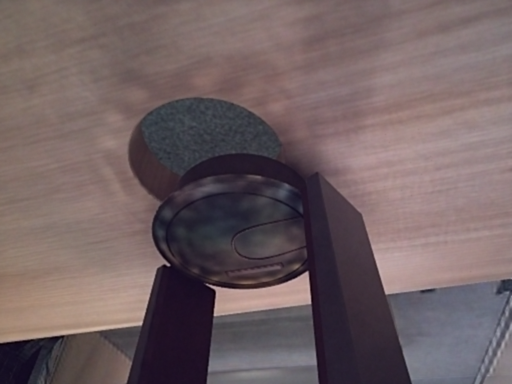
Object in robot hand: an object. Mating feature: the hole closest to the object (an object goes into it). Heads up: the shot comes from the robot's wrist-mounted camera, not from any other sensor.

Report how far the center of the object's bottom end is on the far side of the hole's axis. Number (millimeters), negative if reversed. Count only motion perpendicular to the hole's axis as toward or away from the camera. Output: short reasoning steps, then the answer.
Leading end at [243, 206], hole at [207, 166]
Gap along the axis ≈ 3.3 mm
Pushed straight in, it lands at [243, 199]
Its miss has a component of 28.7 px further from the camera
Scale that way ≈ 2.4 px/mm
Offset = 28.7 / 2.4 = 12.0 mm
Answer: 12.0
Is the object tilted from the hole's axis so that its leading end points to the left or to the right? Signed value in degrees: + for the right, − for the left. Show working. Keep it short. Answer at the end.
Leading end at [243, 206]
10 mm back along its center line: [241, 232]
If it were straight, that would be at [241, 232]
The difference has a component of 0.2 px to the right
At about 3.48 px/mm, that's 0.2 / 3.48 = 0.1 mm
Its rear end leans asin(0.1 / 10) = 1° that way, so its leading end points to the left
Answer: -1
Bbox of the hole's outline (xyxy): [129, 98, 285, 217]
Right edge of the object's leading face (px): [311, 213]
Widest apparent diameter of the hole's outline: 157 px
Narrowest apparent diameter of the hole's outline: 117 px
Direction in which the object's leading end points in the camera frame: [0.01, -0.70, 0.71]
